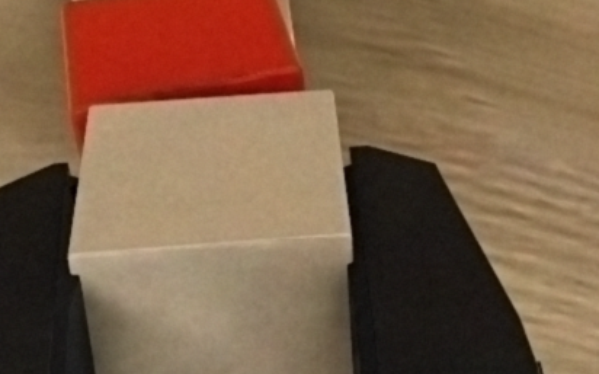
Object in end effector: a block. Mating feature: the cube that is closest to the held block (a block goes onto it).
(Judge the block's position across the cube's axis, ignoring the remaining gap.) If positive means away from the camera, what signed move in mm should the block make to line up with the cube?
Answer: +2 mm
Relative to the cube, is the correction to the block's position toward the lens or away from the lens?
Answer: Away from the lens
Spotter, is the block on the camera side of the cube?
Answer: Yes
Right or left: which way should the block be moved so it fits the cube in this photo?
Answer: left
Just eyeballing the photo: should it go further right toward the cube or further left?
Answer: It should go further left.
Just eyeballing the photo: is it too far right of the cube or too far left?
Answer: It's too far right.
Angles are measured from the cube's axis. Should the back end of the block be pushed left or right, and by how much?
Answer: Right, 7°
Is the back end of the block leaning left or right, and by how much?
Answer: Left, 7°
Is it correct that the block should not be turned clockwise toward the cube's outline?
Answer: Yes
